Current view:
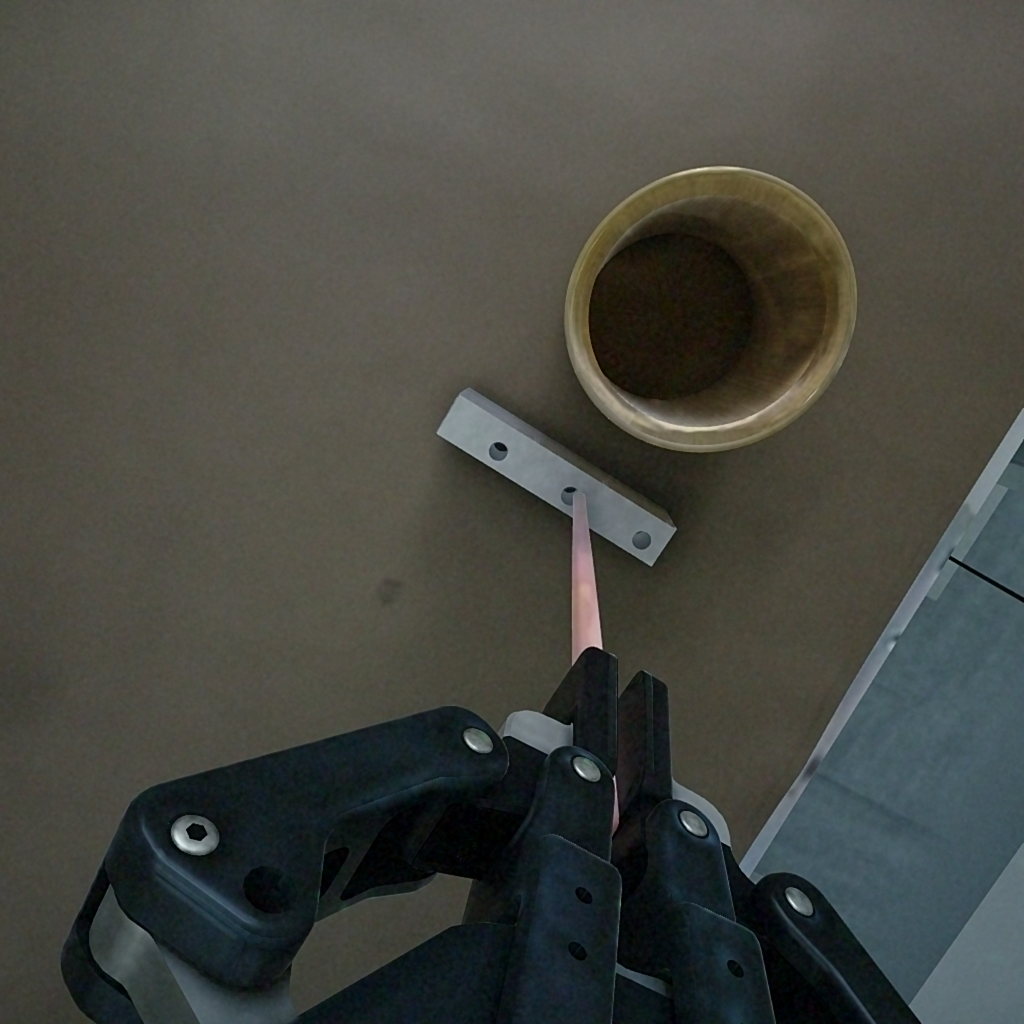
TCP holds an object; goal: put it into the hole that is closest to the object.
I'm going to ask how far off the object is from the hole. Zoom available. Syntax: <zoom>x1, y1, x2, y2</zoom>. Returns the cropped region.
<zoom>530, 470, 630, 570</zoom>
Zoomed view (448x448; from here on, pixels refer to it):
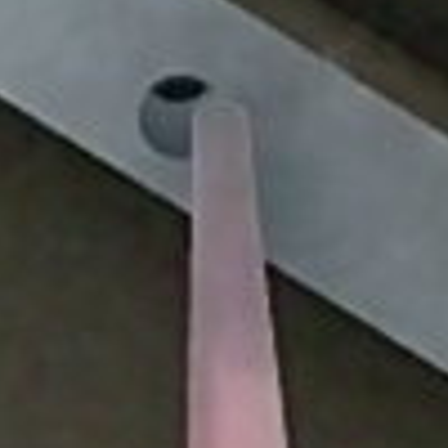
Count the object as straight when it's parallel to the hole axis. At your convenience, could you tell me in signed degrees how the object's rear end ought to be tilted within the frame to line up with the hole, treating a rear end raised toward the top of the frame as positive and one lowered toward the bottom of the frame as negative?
+4°
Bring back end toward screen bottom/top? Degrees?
Toward screen top, 4°
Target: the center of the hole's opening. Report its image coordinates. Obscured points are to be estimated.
(180, 117)
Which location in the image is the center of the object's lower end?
(219, 118)
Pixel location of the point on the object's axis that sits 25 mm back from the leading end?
(223, 193)
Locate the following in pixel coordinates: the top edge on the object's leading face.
(219, 93)
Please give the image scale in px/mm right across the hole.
11.4
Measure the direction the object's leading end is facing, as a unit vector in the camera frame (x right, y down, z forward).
[0.05, -0.26, 0.96]
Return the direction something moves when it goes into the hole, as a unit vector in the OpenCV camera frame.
[0.05, -0.19, 0.98]
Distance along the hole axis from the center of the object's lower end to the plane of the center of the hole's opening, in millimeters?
Can't tell exactly from nearly end-on: probably 0 to 14 mm. A side view would settle it.
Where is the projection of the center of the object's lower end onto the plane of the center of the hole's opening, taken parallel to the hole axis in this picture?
(219, 116)
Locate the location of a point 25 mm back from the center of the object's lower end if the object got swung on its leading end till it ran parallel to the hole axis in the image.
(224, 171)
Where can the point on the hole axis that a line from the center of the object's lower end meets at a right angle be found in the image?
(180, 119)
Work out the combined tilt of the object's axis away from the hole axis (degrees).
4 deg
